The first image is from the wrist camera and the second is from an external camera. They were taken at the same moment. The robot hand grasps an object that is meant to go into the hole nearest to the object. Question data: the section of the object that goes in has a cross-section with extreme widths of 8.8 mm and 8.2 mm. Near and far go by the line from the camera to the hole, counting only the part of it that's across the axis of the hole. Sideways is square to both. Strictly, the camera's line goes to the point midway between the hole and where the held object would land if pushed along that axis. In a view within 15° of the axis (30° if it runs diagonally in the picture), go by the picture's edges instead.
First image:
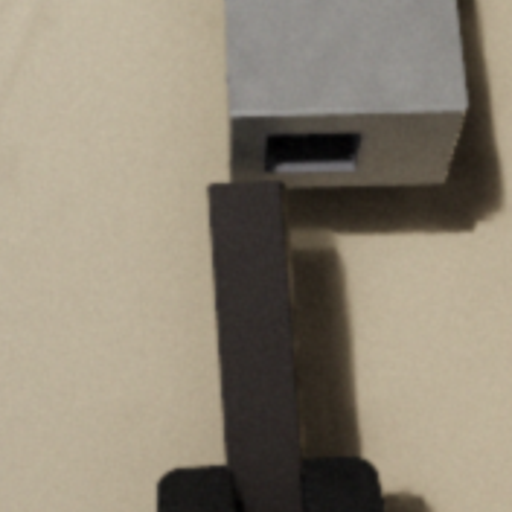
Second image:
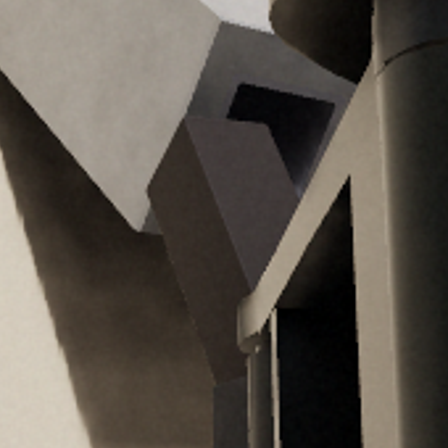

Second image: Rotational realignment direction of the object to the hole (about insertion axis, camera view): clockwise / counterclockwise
clockwise
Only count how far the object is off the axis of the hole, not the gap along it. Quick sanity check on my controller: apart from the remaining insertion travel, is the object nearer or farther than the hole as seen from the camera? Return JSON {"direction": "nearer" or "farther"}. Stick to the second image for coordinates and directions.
{"direction": "nearer"}
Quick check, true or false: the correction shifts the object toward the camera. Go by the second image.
False
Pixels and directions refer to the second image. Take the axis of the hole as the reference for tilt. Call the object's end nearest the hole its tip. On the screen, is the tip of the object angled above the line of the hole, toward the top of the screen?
Yes
